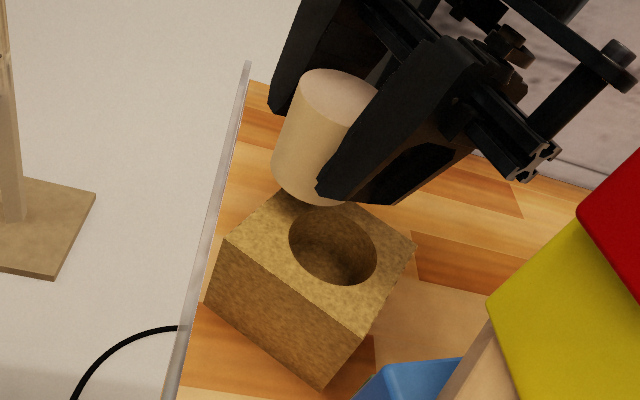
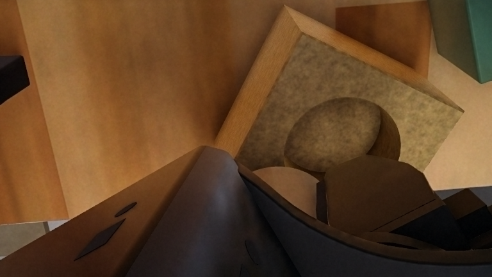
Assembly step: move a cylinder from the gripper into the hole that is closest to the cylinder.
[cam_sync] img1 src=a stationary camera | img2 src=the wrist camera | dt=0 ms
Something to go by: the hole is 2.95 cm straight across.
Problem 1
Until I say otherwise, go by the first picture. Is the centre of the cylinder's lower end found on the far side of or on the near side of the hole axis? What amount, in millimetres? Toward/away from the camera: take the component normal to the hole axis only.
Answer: 13.9 mm to the far side
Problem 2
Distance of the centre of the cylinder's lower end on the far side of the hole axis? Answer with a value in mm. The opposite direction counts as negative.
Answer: 13.9
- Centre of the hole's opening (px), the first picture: (333, 245)
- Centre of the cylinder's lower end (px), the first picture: (312, 174)
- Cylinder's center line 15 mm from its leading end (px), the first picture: (329, 138)
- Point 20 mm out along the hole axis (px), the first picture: (358, 202)
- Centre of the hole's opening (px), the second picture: (342, 152)
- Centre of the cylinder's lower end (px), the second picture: (275, 218)
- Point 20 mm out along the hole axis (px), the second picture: (362, 192)
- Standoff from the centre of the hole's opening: 10.6 mm
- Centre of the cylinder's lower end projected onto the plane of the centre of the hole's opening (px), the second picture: (271, 196)
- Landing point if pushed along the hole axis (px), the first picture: (302, 196)
